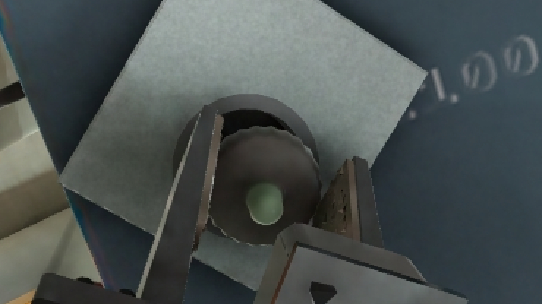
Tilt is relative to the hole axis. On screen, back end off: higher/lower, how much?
Lower, 11°
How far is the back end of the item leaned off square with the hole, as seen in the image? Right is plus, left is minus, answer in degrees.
-5°
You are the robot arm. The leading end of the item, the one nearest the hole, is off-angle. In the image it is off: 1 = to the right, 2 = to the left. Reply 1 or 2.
1
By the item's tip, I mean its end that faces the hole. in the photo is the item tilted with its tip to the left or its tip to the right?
right
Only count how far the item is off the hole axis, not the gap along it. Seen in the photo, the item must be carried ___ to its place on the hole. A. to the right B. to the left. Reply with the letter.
B
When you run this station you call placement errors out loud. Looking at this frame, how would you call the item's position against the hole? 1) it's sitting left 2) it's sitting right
2
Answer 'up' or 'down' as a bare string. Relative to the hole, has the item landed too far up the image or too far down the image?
down
